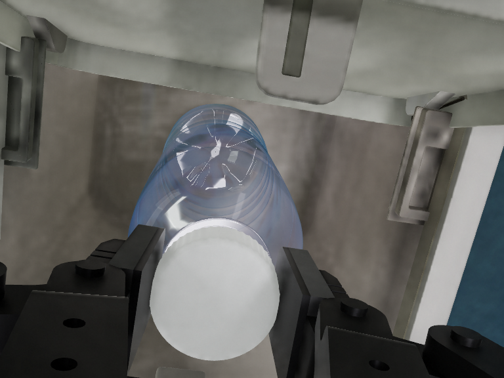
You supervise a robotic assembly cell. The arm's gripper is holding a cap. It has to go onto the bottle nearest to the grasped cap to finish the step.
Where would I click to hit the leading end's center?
[215, 285]
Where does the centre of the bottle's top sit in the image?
[216, 271]
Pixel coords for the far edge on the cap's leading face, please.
[216, 342]
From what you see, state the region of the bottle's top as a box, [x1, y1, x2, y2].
[159, 218, 272, 321]
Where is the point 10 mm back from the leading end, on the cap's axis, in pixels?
[215, 300]
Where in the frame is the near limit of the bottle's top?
[215, 217]
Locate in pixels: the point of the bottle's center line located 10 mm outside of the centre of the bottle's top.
[216, 288]
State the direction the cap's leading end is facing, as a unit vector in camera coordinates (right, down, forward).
[-0.05, -0.18, 0.98]
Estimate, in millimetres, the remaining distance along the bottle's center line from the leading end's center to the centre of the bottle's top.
8 mm
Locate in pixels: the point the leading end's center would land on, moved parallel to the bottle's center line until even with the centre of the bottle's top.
[215, 271]
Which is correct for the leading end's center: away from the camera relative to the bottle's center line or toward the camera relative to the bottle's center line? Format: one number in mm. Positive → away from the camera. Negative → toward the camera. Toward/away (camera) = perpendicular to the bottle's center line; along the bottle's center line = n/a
0
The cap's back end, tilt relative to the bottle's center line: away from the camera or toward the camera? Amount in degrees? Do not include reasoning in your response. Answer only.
toward, 6°
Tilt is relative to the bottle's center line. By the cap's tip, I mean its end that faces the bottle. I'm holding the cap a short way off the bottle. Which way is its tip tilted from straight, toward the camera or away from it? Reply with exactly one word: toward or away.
away
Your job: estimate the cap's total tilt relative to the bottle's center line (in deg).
7°
